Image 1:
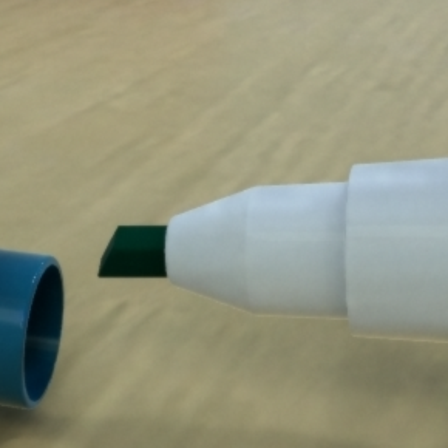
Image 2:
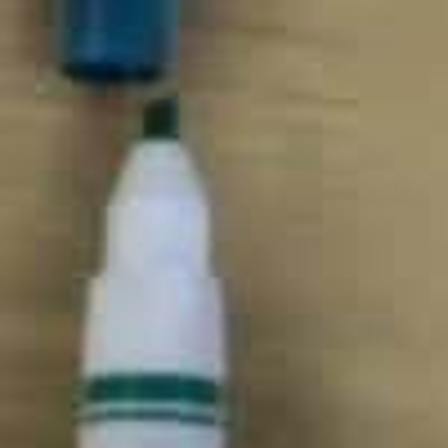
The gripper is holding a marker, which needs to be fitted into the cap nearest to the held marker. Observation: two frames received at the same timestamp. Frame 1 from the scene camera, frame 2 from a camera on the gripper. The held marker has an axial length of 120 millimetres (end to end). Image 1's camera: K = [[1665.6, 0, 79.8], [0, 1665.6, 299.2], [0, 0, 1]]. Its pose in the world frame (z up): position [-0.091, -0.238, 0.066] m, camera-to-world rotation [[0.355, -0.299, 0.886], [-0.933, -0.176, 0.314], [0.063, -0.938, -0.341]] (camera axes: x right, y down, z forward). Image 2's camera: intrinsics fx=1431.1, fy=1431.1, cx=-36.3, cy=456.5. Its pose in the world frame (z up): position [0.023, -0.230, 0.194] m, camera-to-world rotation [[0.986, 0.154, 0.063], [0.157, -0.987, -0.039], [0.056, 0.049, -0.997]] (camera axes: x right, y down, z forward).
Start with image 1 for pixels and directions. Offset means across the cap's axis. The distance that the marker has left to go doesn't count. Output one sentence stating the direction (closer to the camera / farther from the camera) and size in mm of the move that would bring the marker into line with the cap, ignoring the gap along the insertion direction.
Move it 3.3 mm closer to the camera.

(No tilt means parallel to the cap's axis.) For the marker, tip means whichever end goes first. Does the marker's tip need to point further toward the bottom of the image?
No

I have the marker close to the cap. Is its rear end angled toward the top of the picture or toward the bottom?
Top
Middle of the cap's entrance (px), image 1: [43, 332]
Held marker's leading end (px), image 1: [96, 257]
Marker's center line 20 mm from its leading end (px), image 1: [305, 257]
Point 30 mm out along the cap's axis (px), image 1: [363, 378]
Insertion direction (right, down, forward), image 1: [-0.96, -0.13, 0.23]
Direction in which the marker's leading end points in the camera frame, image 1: [-0.96, 0.00, 0.26]
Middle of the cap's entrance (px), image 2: [112, 74]
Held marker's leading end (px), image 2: [163, 92]
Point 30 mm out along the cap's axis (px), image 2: [98, 307]
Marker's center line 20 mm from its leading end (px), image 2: [159, 249]
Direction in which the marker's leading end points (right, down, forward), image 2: [0.04, -0.99, 0.10]
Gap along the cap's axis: 3.3 mm
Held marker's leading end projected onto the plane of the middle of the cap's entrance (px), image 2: [165, 66]
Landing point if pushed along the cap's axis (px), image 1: [63, 253]
